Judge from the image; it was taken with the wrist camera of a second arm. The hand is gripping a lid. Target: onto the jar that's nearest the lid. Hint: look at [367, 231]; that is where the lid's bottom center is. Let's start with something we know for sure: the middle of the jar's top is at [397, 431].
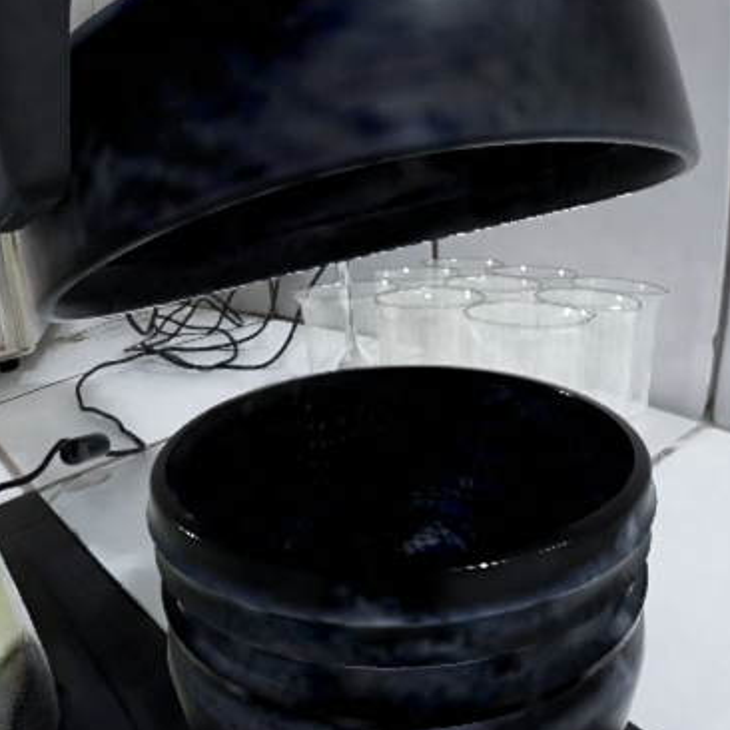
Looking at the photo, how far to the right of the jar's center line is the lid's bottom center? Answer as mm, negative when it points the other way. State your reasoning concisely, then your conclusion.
Bottom at [367, 231], jar at [397, 431]
Gap along the axis ≈ 23.1 mm
Pushed straight on, it lands at [377, 441]
Its miss has a component of 20.0 px left
Scale that way ≈ 8.87 px/mm
Offset = 20.0 / 8.87 = 2.3 mm
=> -2.3
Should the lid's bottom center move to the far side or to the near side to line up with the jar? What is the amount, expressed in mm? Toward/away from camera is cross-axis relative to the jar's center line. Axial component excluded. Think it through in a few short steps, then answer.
Bottom at [367, 231], jar at [397, 431]
Gap along the axis ≈ 23.1 mm
Pushed straight on, it lands at [377, 441]
Its miss has a component of 9.4 px to the near side
Scale that way ≈ 3.36 px/mm
Offset = 9.4 / 3.36 = 2.8 mm
=> 2.8 mm to the far side
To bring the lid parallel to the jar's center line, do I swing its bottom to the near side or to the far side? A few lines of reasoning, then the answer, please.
If it were straight, the lid would be seen about 86° from end-on
It's seen about 97° from end-on
Its tail end leans 97 - 86 = 11° to the far side, so its bottom points to the near side
=> far side
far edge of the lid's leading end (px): [380, 253]
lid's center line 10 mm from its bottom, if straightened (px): [363, 133]
